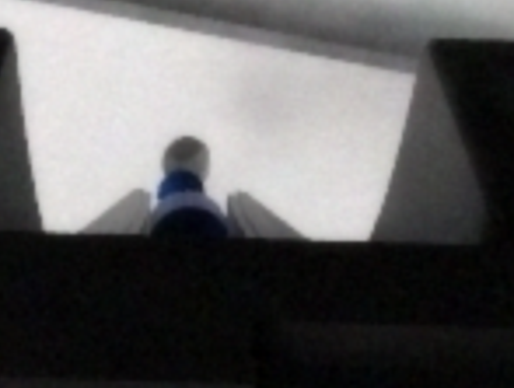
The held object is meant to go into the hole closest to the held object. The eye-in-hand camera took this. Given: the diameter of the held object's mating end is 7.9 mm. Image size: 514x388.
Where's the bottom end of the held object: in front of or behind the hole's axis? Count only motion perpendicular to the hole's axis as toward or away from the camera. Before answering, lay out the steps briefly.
Leading end at x=181, y=195, hole at x=187, y=162
Gap along the axis ≈ 18.6 mm
Pushed straight in, it lands at x=173, y=153
Its miss has a component of 12.5 px toward the viewer
Scale that way ≈ 5.8 px/mm
Offset = 12.5 / 5.8 = 2.2 mm
Answer: in front
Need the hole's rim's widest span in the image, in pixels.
53
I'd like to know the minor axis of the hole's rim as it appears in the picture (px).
48
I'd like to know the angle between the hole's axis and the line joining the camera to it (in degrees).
20
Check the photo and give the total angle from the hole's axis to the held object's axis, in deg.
6
